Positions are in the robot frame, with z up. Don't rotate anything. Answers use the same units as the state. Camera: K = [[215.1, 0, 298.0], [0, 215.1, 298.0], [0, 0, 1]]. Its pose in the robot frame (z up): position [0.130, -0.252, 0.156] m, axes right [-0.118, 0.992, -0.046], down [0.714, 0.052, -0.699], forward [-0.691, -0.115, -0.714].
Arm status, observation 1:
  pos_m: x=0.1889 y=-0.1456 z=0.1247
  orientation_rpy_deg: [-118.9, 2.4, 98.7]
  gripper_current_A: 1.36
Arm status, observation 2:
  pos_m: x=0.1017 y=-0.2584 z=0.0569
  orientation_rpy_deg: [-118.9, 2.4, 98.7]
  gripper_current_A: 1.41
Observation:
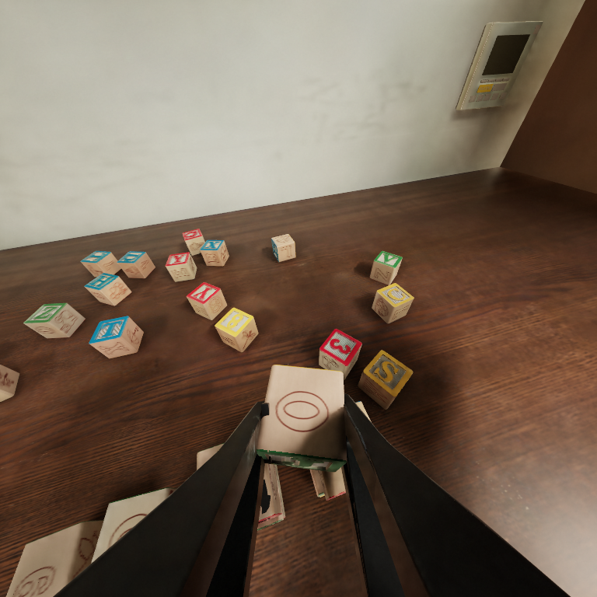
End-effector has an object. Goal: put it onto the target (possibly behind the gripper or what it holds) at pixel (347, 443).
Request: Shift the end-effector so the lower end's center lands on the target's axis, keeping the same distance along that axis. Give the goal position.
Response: x=0.1051 y=-0.2377 z=0.0569

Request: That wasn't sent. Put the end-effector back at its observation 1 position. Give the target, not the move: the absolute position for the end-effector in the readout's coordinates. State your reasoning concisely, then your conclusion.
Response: Now at x=0.1017 y=-0.2584 z=0.0569
Move by x=0.0872 y=0.1128 z=0.0678
x: 0.1017 + 0.0872 = 0.1889
y: -0.2584 + 0.1128 = -0.1456
z: 0.0569 + 0.0678 = 0.1247
So: x=0.1889 y=-0.1456 z=0.1247
